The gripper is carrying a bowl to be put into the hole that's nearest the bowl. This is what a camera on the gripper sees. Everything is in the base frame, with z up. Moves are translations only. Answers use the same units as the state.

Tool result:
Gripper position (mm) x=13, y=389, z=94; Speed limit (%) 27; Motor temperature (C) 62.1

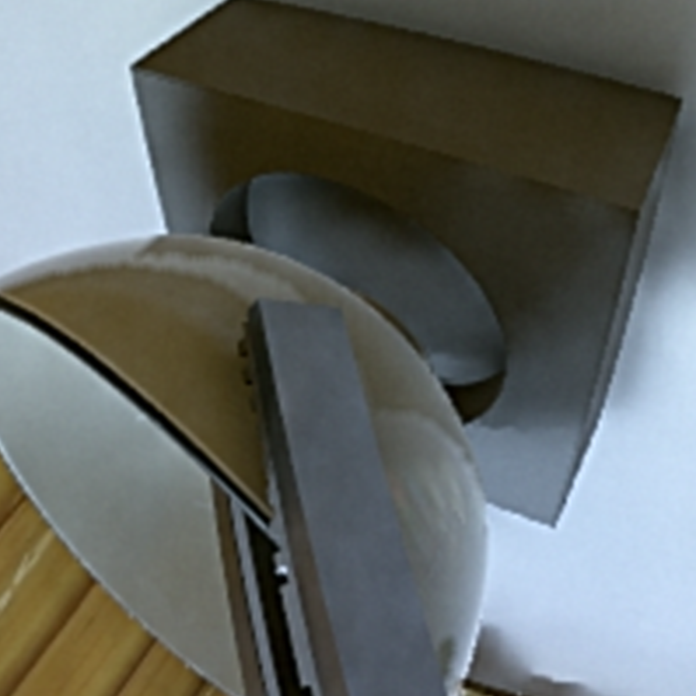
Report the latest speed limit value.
27%
